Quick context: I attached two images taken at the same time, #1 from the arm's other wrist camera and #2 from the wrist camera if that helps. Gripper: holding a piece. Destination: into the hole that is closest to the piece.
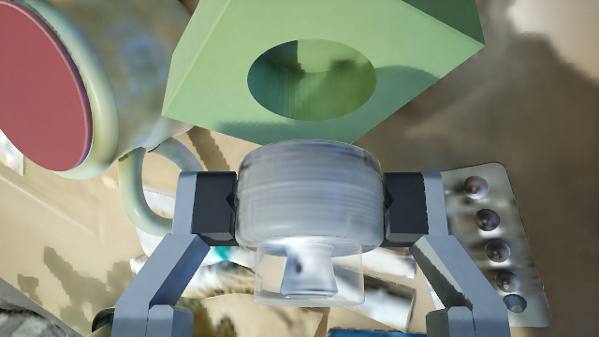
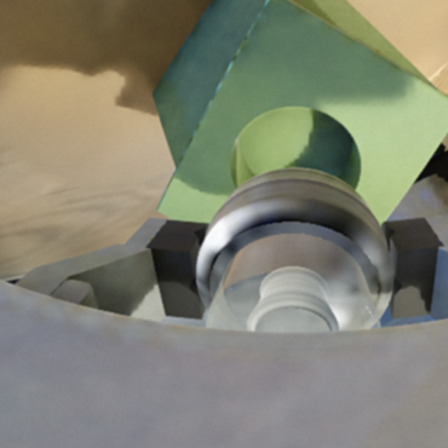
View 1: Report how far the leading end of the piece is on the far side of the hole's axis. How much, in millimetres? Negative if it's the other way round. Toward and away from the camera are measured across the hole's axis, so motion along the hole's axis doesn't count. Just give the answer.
-4.7
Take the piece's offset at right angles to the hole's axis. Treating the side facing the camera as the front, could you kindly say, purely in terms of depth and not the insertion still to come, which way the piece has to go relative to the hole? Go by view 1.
Toward the back
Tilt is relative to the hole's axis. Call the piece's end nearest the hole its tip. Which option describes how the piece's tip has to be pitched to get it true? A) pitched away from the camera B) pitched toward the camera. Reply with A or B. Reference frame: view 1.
A
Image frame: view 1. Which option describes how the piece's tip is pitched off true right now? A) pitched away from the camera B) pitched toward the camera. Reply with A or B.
B
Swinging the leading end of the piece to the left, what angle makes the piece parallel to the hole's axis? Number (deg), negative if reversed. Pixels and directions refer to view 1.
0
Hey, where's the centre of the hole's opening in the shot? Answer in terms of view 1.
(311, 84)
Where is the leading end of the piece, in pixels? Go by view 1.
(309, 166)
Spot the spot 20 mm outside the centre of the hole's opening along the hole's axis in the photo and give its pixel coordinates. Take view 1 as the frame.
(311, 137)
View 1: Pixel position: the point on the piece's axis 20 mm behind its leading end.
(309, 236)
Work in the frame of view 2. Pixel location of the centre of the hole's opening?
(295, 169)
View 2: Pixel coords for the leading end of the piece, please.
(296, 241)
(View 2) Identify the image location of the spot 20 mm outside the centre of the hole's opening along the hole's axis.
(294, 200)
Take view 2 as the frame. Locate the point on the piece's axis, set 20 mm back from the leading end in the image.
(294, 286)
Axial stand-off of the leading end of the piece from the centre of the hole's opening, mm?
32.6 mm
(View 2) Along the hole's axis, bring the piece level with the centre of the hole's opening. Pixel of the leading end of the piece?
(297, 182)
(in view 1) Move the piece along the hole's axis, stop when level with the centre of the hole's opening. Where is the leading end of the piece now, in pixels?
(310, 75)
